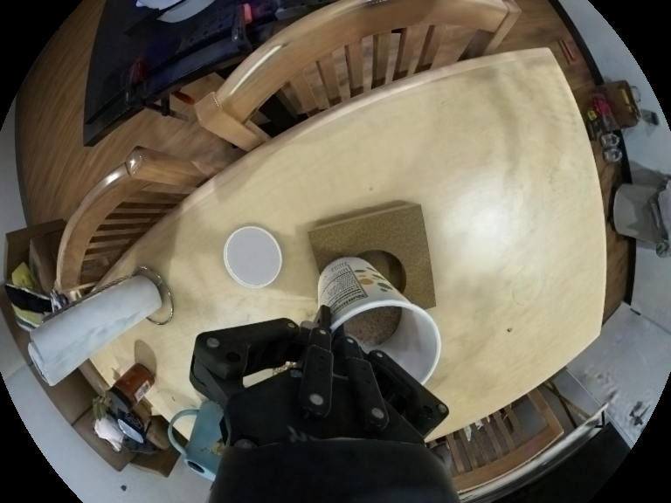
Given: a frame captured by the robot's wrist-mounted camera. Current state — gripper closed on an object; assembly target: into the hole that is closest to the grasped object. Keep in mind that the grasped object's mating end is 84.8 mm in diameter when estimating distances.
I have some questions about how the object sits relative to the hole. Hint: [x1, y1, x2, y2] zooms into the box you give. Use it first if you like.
[240, 190, 480, 430]
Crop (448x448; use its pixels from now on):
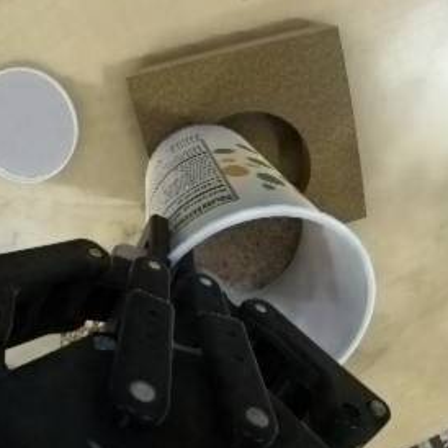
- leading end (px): (204, 182)
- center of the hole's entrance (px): (251, 171)
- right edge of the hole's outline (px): (312, 161)
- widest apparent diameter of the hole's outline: 121 px
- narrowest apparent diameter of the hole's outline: 114 px
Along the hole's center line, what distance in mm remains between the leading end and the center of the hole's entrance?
Can't tell exactly from this far: about 0 to 15 mm. A closer look would settle it.
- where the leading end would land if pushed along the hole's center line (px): (204, 178)
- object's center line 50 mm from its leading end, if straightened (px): (204, 214)
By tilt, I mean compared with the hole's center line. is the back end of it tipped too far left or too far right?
right
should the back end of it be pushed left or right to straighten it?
left
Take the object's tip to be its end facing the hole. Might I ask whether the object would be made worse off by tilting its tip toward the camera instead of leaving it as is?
No
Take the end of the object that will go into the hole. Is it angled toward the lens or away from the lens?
Away from the lens
